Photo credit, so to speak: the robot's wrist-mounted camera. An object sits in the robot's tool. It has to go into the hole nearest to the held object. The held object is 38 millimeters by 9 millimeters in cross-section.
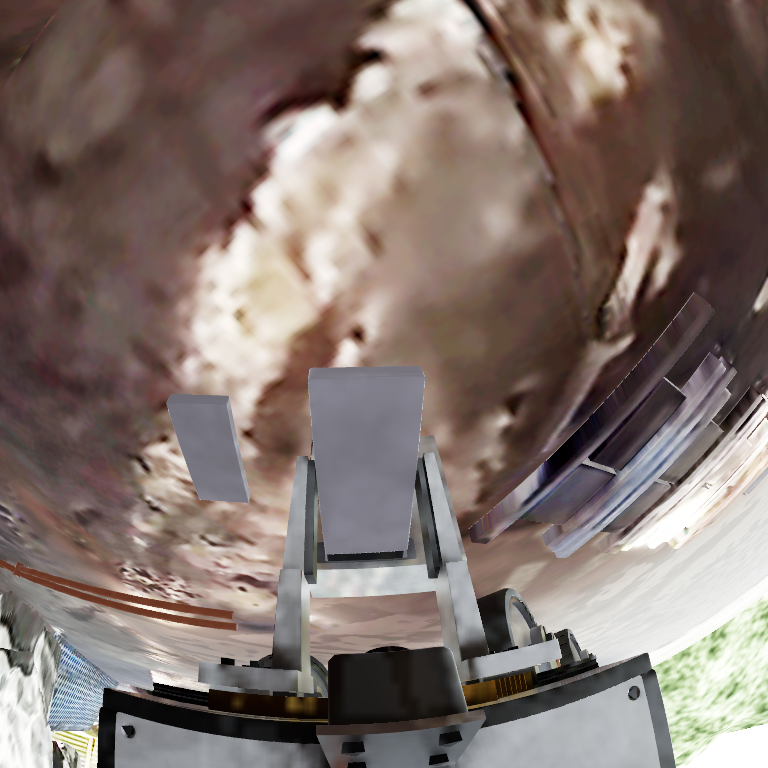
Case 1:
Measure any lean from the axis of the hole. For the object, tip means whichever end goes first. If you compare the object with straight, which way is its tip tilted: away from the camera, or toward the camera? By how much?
Toward the camera, 8 degrees
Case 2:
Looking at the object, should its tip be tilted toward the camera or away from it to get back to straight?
away
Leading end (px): [366, 546]
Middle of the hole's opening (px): [365, 551]
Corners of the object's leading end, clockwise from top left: [325, 540], [405, 536], [407, 550], [325, 555]
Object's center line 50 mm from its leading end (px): [365, 465]
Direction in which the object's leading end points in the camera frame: [-0.03, 0.88, 0.47]
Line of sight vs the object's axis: 38°
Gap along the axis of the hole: 3.9 mm
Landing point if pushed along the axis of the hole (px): [366, 550]
